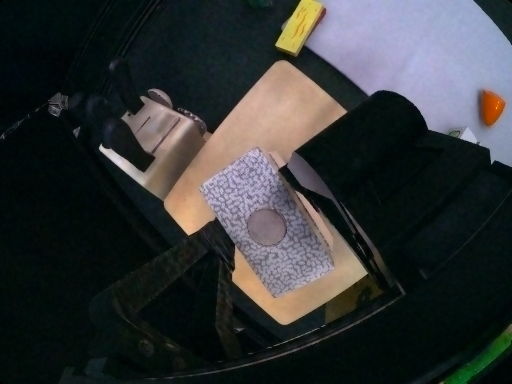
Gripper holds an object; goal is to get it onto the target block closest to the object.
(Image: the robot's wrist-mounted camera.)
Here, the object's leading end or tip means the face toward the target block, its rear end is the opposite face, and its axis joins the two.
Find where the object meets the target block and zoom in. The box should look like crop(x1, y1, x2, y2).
crop(160, 110, 420, 370)
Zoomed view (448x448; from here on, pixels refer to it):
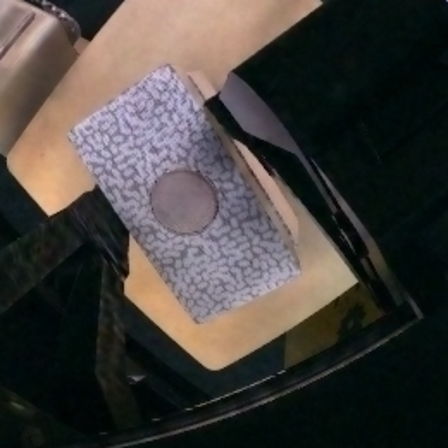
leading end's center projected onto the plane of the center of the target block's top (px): (197, 181)
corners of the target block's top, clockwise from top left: (102, 130), (186, 68), (302, 248), (212, 291)
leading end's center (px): (193, 186)
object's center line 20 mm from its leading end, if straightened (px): (177, 208)
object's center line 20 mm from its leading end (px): (184, 206)
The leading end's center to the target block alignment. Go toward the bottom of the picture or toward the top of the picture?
down
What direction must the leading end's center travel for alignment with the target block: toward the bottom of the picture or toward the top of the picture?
down
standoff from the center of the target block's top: 0.5 cm
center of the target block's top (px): (201, 189)
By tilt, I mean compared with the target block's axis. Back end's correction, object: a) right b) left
b
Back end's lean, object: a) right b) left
a
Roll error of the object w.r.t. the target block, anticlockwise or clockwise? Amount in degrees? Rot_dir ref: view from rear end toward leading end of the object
clockwise, 1°
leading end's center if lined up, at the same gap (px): (198, 194)
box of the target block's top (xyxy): [102, 68, 302, 291]
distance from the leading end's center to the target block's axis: 0.3 cm
